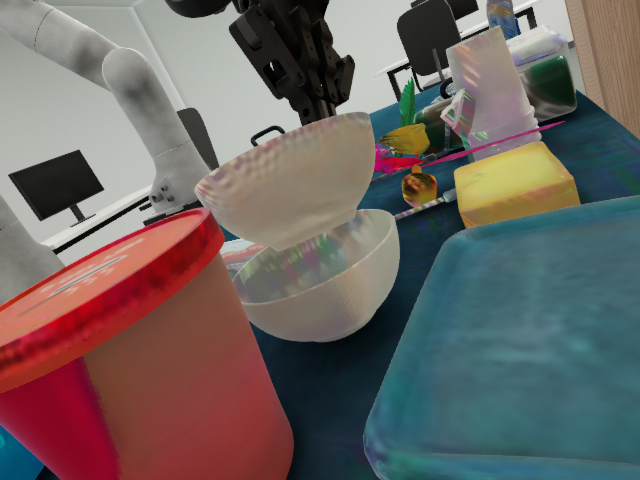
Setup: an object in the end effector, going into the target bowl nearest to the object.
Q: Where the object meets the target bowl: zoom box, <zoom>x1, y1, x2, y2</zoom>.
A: <zoom>200, 100, 500, 400</zoom>
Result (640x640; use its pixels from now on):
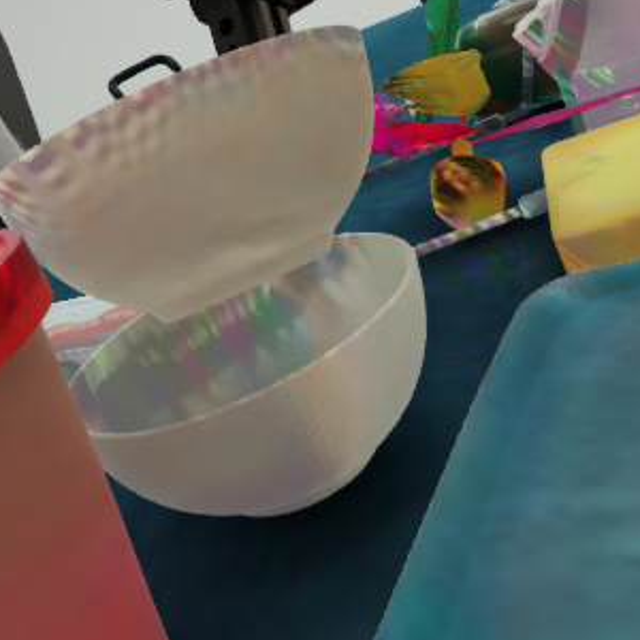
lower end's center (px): [248, 288]
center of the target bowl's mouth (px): [231, 324]
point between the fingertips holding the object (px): [269, 95]
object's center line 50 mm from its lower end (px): [179, 140]
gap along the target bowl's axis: 9.4 mm
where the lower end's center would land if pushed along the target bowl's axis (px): [261, 314]

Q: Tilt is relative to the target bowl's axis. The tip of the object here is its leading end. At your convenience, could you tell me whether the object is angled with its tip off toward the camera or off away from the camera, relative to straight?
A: Toward

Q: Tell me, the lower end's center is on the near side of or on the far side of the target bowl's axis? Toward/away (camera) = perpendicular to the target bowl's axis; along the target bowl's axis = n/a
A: near side

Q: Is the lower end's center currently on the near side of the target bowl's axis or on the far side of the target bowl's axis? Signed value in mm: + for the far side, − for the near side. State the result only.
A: -4.1

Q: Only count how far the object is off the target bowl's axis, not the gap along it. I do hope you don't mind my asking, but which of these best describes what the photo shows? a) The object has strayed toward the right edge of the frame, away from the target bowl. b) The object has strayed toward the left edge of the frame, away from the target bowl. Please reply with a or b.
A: a

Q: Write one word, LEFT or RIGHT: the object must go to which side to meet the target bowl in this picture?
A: LEFT
